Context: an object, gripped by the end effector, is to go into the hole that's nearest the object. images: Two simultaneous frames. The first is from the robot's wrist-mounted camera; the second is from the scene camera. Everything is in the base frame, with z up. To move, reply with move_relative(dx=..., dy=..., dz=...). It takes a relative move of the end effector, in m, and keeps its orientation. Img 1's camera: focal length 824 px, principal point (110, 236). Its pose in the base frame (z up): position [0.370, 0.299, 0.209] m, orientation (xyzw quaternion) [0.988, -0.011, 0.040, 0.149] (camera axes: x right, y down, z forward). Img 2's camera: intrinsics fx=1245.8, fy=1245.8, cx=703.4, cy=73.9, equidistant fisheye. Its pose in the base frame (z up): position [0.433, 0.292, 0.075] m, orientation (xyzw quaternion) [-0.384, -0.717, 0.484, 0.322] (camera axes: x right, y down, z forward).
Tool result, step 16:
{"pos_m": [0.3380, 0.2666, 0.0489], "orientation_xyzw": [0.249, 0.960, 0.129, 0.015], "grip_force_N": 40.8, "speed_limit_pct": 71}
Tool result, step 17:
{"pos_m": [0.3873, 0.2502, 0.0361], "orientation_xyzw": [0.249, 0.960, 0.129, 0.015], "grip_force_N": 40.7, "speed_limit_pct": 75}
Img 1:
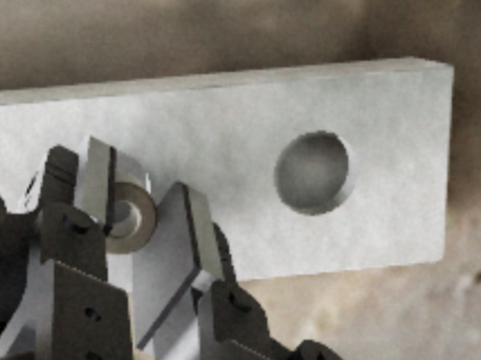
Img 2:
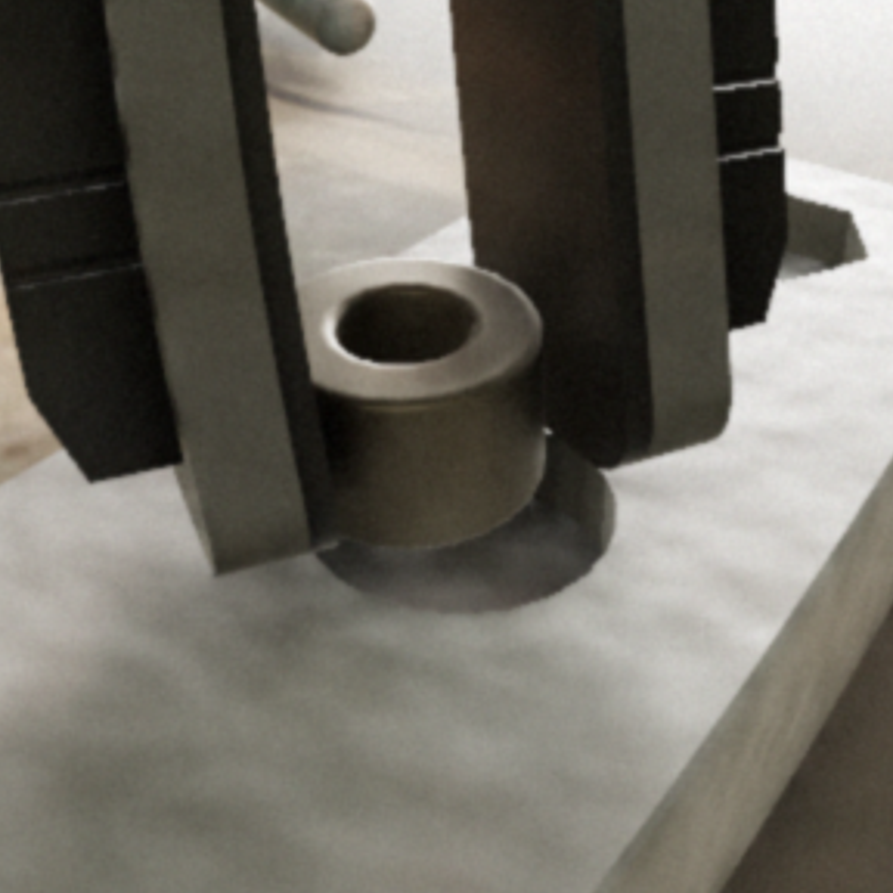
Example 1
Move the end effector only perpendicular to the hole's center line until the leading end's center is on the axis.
move_relative(dx=-0.0015, dy=0.0026, dz=0.0000)
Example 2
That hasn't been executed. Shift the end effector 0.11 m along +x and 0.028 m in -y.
move_relative(dx=0.1100, dy=-0.0280, dz=0.0000)
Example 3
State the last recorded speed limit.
75%
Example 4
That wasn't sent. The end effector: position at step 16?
[0.3380, 0.2666, 0.0489]
